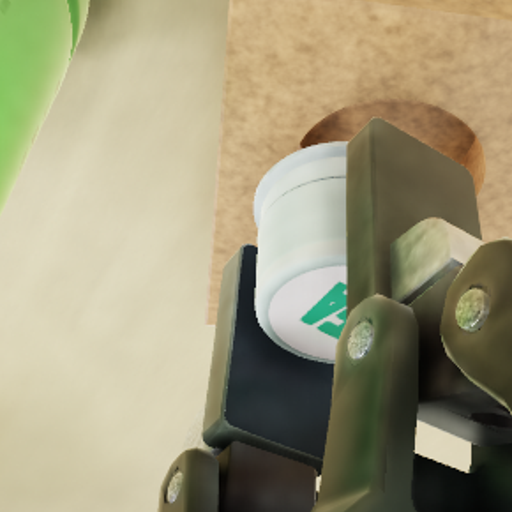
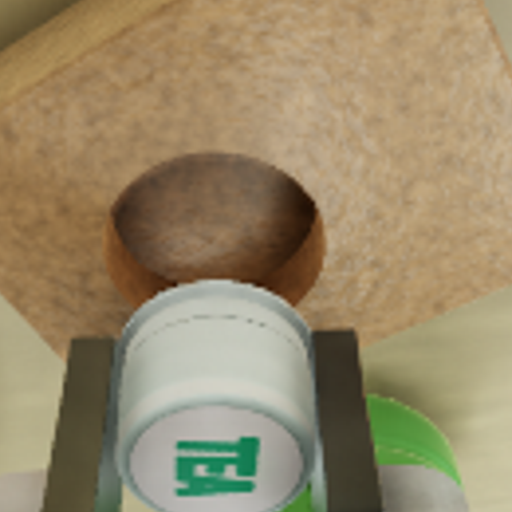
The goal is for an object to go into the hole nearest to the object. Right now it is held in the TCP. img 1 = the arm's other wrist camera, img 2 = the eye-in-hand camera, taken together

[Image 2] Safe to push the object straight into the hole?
No. Shift the object 10.8 mm towards the camera. Then push it straight in.
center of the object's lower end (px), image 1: [345, 208]
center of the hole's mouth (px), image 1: [388, 173]
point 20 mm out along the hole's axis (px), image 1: [391, 250]
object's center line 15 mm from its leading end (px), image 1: [346, 273]
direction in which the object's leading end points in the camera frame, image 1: [0.01, -0.69, 0.73]
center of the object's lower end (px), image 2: [216, 360]
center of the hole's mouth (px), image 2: [214, 249]
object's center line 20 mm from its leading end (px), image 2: [216, 449]
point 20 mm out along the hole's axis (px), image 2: [215, 325]
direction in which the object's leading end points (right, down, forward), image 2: [0.08, -0.67, 0.73]
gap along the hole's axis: 16.0 mm
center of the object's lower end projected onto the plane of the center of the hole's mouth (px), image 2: [215, 299]
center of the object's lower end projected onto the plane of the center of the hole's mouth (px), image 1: [345, 148]
